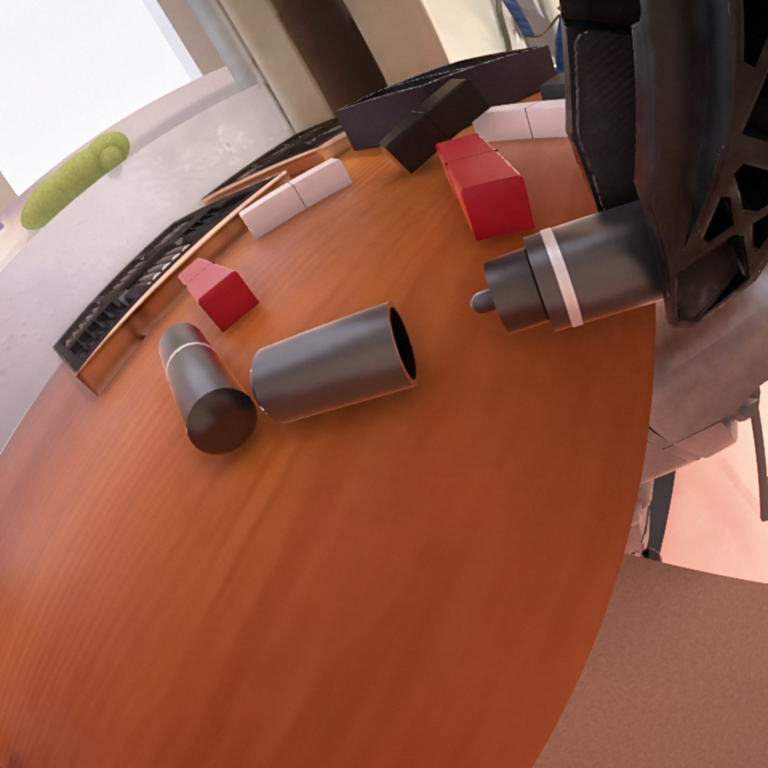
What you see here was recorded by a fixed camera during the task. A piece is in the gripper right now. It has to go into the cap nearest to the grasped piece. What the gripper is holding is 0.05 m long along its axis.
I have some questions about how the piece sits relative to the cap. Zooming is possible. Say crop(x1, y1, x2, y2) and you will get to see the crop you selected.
crop(328, 70, 768, 510)
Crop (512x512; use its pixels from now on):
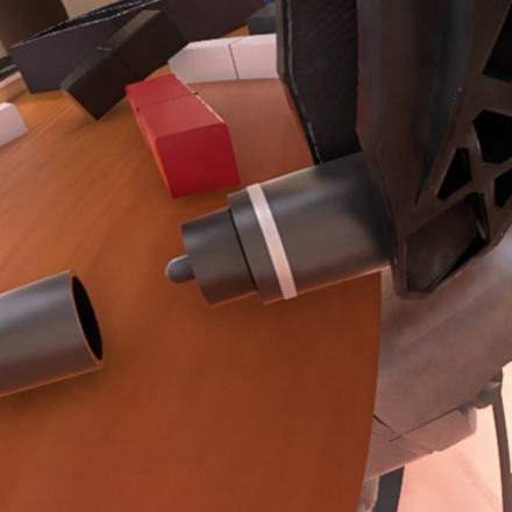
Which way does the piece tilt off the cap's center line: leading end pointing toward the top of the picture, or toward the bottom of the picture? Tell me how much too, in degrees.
1 degree down
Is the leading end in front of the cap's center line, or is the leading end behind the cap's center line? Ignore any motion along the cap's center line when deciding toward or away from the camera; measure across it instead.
in front
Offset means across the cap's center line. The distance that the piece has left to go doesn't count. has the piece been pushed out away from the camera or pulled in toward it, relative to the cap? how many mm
pulled in toward the camera, 2 mm
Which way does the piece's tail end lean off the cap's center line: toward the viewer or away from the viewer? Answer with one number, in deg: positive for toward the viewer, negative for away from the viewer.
14
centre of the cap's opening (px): x=87, y=317
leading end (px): x=166, y=275
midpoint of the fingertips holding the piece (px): x=364, y=248
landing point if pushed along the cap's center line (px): x=80, y=302
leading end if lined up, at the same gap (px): x=172, y=292
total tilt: 14 degrees
